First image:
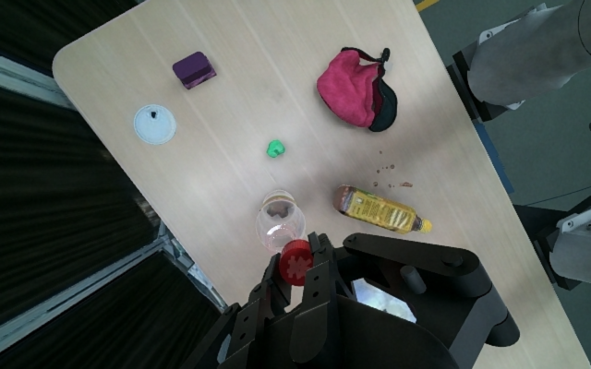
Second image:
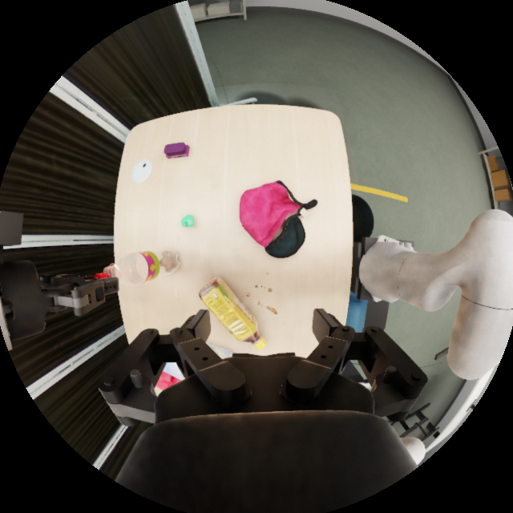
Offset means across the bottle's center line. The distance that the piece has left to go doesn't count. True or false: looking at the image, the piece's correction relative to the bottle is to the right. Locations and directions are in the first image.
False
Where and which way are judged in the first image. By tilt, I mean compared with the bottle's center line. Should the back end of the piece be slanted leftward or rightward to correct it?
It should be slanted rightward.
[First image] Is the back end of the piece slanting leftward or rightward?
It slants leftward.
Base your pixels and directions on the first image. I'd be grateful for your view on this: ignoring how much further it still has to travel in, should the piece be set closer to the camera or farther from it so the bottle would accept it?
closer
